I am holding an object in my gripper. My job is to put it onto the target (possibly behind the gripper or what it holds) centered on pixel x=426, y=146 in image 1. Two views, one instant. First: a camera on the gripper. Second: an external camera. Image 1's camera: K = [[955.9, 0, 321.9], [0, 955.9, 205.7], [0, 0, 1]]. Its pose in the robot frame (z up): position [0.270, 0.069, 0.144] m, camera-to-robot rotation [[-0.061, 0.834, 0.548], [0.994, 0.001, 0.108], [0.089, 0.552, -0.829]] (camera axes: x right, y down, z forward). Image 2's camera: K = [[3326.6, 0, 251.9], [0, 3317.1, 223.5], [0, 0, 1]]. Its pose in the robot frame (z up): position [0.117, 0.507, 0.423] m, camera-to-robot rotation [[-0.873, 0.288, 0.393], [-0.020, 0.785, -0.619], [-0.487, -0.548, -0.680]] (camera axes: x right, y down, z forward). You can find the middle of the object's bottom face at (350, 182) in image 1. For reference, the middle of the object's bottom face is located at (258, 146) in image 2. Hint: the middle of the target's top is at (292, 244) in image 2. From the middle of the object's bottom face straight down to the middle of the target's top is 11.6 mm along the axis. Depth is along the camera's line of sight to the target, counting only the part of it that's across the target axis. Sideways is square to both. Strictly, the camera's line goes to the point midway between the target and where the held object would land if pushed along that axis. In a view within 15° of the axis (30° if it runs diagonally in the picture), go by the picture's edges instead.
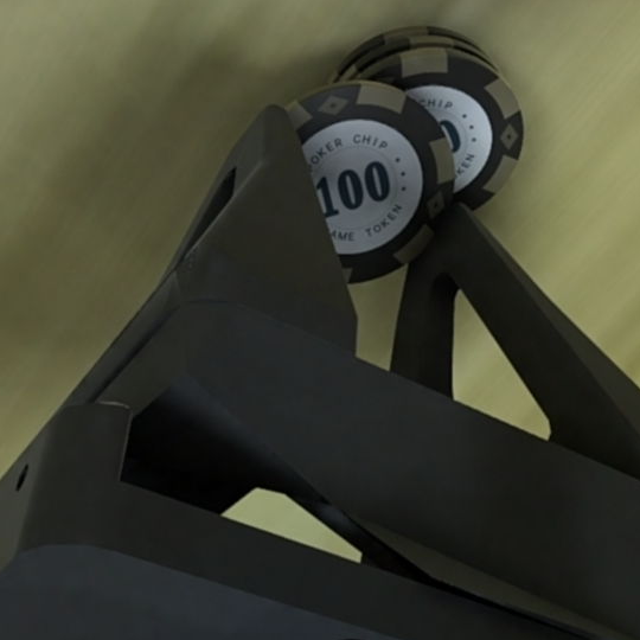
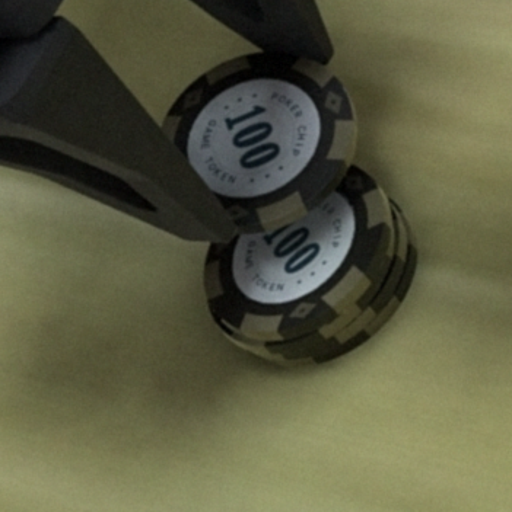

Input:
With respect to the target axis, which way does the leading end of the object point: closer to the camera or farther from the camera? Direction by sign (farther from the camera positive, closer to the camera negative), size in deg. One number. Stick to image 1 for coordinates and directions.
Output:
+9
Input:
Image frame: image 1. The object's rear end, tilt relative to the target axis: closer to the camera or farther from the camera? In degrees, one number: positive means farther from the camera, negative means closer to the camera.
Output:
-9
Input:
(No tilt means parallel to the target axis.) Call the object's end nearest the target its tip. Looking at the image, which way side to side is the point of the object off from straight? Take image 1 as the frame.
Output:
Left
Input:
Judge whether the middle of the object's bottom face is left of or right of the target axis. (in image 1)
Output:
Left
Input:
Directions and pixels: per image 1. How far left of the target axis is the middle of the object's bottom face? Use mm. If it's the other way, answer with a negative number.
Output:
+16
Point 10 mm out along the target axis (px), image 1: (435, 172)
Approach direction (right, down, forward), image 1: [-0.09, -0.55, 0.83]
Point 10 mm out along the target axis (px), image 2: (267, 215)
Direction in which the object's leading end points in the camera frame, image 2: [0.30, 0.50, 0.81]
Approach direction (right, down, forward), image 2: [0.49, 0.55, 0.68]
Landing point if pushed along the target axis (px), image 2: (286, 179)
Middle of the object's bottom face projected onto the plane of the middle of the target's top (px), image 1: (343, 152)
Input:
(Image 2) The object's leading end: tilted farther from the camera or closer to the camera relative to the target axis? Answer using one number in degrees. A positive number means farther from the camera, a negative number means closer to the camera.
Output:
+12
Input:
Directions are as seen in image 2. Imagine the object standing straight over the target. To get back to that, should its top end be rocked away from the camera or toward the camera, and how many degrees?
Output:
Away from the camera, 12 degrees.
